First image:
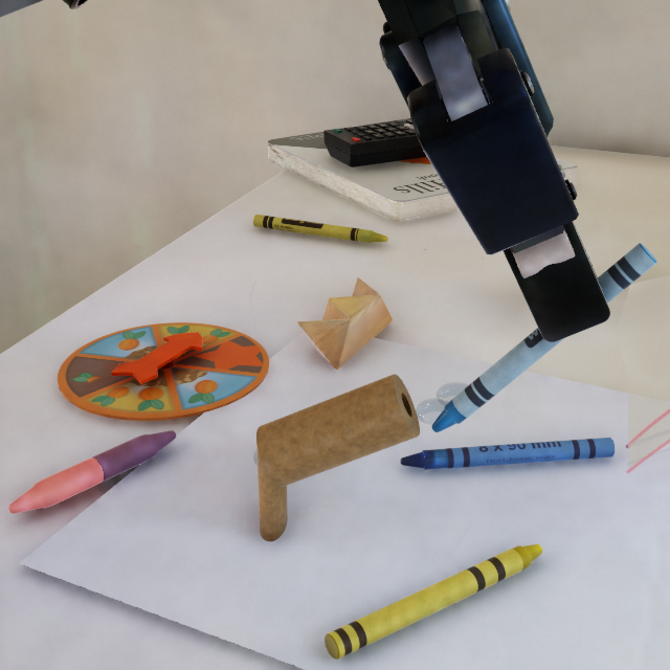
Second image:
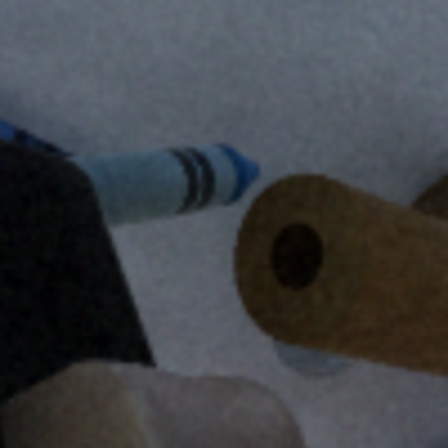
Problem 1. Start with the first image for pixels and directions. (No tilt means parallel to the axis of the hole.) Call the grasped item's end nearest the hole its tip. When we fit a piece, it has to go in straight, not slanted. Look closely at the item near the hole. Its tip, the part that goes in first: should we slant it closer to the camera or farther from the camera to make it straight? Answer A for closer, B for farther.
A
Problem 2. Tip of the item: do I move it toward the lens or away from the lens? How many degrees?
Toward the lens, 11°
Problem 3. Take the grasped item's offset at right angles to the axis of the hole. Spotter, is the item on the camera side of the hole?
No
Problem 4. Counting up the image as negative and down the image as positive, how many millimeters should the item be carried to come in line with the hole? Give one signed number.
-11.1 mm
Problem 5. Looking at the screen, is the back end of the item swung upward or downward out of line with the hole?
upward
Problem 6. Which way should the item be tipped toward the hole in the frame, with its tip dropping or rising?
rising
